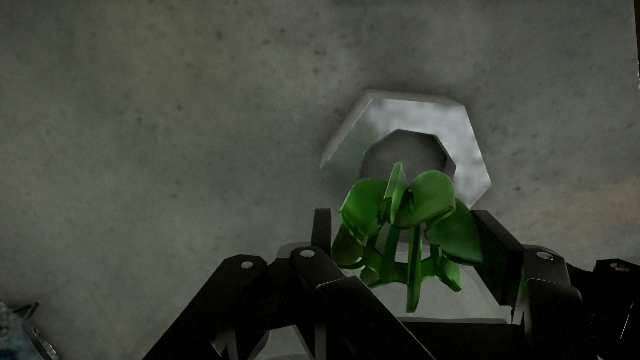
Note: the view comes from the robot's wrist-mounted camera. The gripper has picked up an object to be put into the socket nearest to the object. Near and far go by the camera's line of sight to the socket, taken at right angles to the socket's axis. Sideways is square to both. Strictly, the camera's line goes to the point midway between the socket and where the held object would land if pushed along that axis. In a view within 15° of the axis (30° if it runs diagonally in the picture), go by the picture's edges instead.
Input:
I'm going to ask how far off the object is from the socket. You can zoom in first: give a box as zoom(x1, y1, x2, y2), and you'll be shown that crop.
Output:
zoom(310, 80, 520, 290)
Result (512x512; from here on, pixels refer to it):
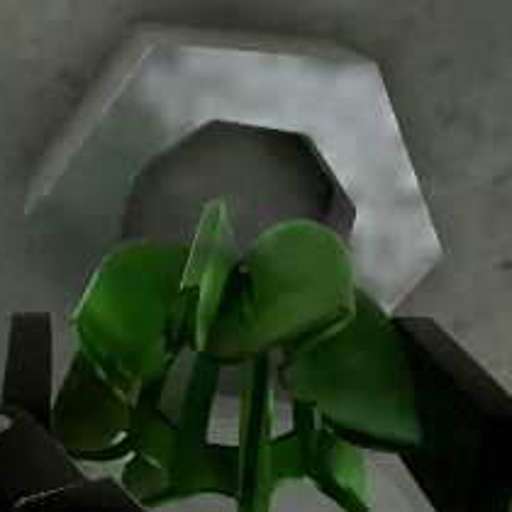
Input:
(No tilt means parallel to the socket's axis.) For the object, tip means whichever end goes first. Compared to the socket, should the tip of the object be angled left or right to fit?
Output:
Left.
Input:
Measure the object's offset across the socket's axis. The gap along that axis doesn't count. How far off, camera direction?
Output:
2.2 mm too far from the camera.
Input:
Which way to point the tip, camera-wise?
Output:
Away from the camera.
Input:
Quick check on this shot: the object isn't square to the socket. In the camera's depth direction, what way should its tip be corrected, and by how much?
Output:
Away from the camera, 5°
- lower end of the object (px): (243, 269)
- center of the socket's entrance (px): (233, 236)
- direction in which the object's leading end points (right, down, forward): [0.27, -0.53, 0.80]
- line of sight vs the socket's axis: 22 degrees
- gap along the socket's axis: 12.9 mm
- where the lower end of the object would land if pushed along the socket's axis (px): (232, 247)
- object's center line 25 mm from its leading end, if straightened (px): (269, 320)
